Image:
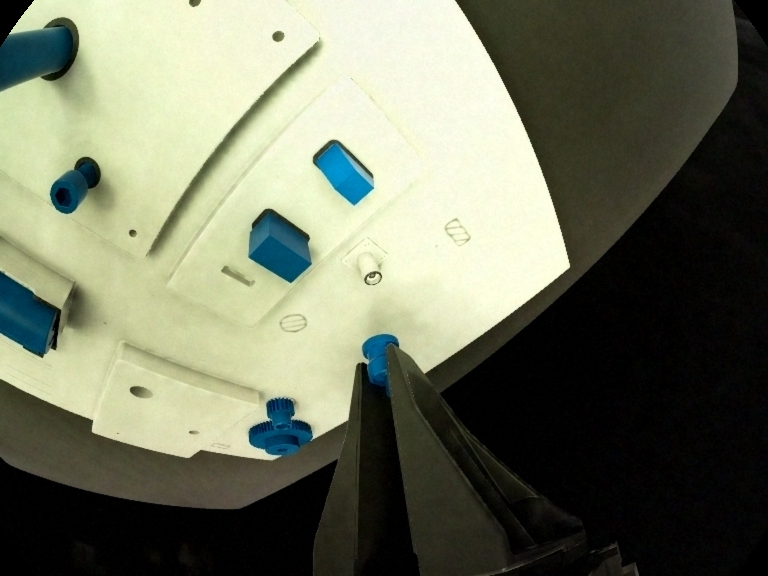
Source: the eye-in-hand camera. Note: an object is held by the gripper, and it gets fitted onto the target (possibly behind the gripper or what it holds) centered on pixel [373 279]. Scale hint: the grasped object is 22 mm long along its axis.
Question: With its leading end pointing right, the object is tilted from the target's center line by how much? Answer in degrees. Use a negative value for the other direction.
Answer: 5

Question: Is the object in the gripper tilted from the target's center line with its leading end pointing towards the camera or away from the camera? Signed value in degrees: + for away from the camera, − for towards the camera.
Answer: -1
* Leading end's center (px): x=379, y=344
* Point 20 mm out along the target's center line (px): x=386, y=311
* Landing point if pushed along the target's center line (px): x=359, y=287
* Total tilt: 5°
